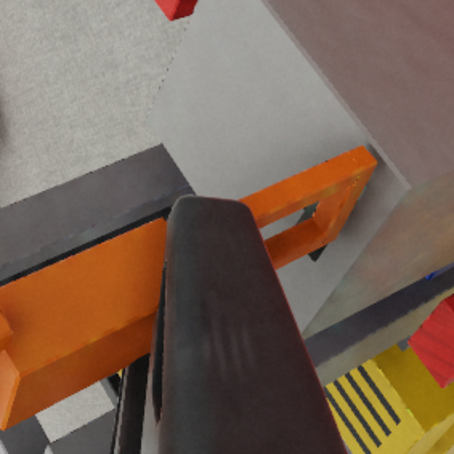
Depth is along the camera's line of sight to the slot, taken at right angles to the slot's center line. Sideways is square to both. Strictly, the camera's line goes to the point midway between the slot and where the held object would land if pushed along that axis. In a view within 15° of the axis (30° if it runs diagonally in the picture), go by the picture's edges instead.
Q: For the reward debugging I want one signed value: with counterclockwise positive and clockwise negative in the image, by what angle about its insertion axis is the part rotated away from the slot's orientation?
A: 4°

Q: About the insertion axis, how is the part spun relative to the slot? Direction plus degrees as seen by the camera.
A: CCW 4°

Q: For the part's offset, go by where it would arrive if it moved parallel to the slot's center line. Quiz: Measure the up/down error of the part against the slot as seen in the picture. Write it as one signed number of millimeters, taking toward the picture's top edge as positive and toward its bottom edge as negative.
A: +0.8 mm

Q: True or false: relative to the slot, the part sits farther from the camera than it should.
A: False

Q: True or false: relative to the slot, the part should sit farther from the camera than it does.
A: True

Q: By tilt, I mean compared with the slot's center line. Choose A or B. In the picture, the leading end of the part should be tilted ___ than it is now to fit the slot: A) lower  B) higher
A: A

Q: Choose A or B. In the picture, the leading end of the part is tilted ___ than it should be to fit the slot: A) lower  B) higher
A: B

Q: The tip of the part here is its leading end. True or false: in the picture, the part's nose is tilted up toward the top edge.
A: True
